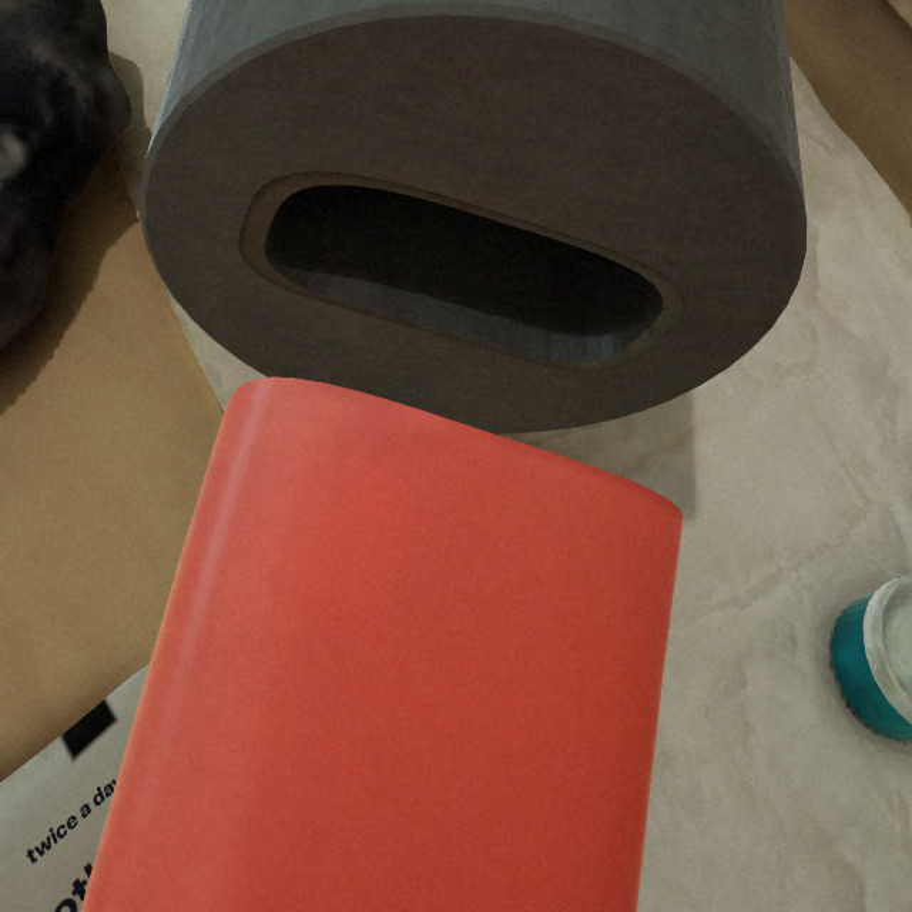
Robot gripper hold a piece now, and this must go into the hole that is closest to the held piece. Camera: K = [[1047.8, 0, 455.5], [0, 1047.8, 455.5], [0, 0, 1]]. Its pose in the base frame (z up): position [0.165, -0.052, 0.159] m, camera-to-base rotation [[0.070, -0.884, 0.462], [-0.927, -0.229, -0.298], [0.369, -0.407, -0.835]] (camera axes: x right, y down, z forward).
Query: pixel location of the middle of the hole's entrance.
(468, 279)
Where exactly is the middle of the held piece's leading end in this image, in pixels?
(457, 470)
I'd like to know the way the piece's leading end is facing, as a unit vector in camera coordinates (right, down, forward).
[0.17, -0.87, 0.46]
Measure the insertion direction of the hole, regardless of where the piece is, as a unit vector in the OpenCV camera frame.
[0.07, -0.88, 0.46]
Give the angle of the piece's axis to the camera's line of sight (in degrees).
63°
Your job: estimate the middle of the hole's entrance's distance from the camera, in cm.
11.3 cm
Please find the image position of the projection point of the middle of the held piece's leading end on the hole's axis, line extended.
(450, 500)
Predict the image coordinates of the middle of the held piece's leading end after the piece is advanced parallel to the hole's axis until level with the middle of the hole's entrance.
(475, 241)
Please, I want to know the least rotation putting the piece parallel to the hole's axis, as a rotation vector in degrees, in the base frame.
[0, 2, 6]
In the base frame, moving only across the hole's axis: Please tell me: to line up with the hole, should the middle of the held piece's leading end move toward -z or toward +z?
-z
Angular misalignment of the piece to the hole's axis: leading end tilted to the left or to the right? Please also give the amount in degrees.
right, 6°
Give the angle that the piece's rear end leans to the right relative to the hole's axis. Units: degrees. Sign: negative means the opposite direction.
-6
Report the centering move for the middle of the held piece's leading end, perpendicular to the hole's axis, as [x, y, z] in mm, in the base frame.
[0.0, -1.7, -6.1]
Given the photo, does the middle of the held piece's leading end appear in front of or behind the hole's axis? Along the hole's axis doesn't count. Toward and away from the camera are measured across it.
in front
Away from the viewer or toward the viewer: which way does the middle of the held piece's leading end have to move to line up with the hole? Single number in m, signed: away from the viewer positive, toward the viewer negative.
0.0064
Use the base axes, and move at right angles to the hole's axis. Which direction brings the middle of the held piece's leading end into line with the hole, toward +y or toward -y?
-y
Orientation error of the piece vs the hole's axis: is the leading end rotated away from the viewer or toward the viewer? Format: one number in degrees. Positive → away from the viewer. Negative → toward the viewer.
0
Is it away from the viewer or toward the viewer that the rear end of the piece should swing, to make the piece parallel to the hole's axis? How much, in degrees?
0°
